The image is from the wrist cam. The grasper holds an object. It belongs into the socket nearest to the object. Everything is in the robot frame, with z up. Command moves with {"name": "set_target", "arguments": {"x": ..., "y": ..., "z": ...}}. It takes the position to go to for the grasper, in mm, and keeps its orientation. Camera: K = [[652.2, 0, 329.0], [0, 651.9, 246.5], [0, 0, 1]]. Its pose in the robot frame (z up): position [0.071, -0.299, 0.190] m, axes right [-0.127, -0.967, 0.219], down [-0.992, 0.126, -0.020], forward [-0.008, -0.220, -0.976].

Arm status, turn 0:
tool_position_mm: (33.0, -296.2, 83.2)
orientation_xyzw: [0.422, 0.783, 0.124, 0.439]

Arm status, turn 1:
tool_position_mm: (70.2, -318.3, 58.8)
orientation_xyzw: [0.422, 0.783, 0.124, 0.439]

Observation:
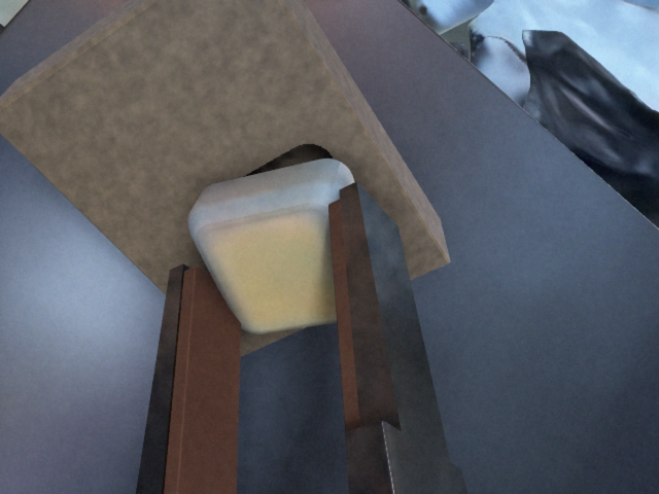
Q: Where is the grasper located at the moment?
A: (70.2, -318.3, 58.8)

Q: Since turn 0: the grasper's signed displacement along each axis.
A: (37.2, -22.1, -24.4)
